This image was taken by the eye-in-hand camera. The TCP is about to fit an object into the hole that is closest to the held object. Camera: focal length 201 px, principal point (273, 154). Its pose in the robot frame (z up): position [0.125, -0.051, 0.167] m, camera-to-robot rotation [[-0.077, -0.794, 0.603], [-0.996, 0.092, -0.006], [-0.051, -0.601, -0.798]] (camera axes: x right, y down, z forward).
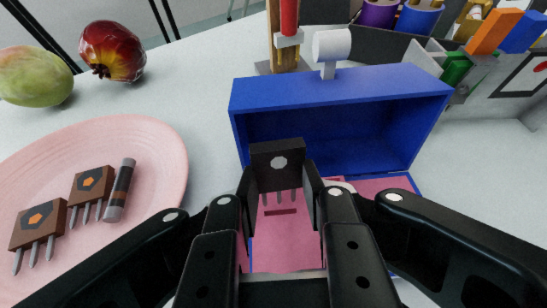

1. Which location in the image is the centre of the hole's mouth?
(280, 212)

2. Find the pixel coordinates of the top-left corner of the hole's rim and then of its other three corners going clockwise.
(263, 211), (296, 208), (297, 213), (264, 216)

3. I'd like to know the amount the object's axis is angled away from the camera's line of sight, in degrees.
34.3

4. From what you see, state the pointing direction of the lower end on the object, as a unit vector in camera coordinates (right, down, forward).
[0.04, 0.75, 0.67]

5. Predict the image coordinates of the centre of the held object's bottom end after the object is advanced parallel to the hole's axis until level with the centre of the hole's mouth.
(279, 210)

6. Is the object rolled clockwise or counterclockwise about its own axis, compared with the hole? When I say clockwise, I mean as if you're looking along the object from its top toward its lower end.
counterclockwise

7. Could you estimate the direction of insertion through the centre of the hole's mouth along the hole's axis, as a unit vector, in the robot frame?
[0.00, 0.00, -1.00]

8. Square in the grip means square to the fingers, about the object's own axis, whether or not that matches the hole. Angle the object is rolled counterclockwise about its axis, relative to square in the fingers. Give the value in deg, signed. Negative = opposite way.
7.2

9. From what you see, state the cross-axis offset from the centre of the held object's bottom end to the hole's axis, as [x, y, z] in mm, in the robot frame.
[-1.2, -0.4, 0.0]

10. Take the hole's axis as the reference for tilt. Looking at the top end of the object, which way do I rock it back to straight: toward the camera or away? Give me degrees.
Toward the camera, 11.2°

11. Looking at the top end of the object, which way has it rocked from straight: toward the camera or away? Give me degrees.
Away from the camera, 11.2°

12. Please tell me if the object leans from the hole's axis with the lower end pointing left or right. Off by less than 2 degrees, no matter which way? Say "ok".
ok

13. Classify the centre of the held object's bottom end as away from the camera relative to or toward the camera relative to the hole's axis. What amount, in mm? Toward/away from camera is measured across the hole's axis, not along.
1.2 mm away

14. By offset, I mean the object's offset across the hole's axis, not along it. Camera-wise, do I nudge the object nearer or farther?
nearer

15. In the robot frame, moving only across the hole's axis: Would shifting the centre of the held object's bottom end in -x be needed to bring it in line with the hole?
yes

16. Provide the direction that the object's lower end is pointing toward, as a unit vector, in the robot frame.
[-0.19, 0.02, -0.98]
